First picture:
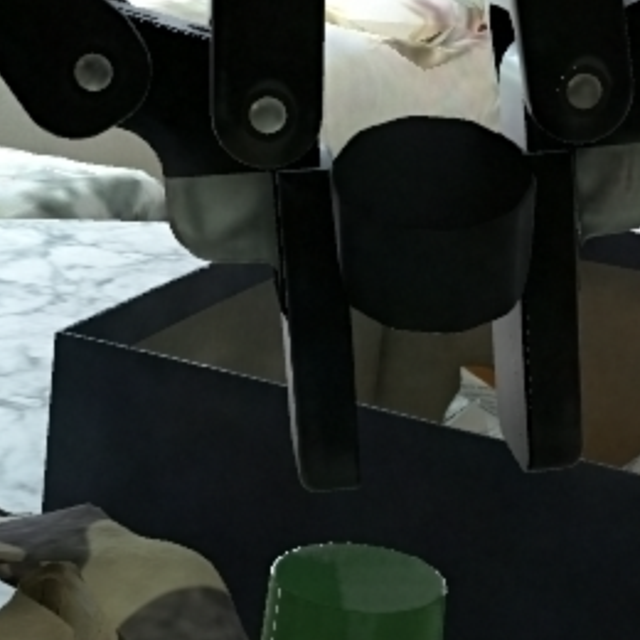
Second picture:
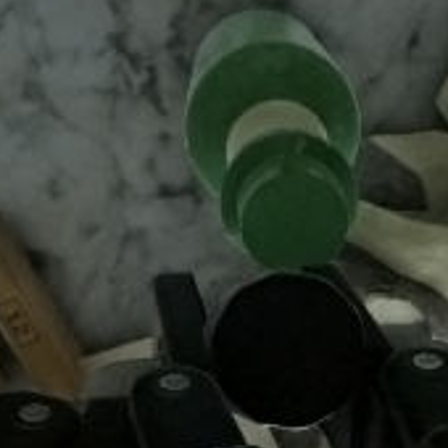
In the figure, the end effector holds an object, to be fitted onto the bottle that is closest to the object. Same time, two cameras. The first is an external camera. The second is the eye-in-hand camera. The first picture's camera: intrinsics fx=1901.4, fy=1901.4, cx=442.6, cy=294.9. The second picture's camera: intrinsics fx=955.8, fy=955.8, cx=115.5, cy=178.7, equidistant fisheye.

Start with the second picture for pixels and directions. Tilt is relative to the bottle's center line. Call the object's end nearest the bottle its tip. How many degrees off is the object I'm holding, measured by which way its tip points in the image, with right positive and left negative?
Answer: -12°

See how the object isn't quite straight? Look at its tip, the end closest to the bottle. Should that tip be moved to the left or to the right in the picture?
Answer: Right

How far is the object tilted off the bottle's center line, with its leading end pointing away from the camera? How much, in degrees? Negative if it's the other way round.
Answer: +23

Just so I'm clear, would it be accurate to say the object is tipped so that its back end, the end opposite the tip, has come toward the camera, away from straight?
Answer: Yes

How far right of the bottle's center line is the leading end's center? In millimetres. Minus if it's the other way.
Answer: -7.1

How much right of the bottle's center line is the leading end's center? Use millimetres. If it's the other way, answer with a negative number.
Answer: -7.1

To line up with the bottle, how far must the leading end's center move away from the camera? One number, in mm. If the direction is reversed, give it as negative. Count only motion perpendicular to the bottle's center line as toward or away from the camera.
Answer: -8.2

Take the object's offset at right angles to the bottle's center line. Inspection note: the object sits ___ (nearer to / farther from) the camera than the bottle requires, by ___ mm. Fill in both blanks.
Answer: Farther from, 8.2 mm
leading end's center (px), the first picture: (430, 273)
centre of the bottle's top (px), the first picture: (359, 576)
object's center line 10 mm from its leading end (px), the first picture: (432, 203)
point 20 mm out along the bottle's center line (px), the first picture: (377, 409)
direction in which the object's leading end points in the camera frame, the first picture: [-0.03, 0.77, 0.63]
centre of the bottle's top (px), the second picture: (294, 225)
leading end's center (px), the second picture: (270, 350)
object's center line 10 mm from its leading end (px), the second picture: (283, 351)
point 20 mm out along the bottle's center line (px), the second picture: (302, 263)
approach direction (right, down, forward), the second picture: [0.11, -0.26, 0.96]
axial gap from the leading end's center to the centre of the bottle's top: 33.8 mm
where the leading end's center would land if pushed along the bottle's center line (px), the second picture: (263, 272)
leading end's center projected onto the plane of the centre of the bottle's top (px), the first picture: (398, 547)

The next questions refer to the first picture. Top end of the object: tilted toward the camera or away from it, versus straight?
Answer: Toward

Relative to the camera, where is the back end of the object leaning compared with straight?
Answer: Toward the camera

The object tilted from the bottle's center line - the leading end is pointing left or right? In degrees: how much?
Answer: right, 4 degrees

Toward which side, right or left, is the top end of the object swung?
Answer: left
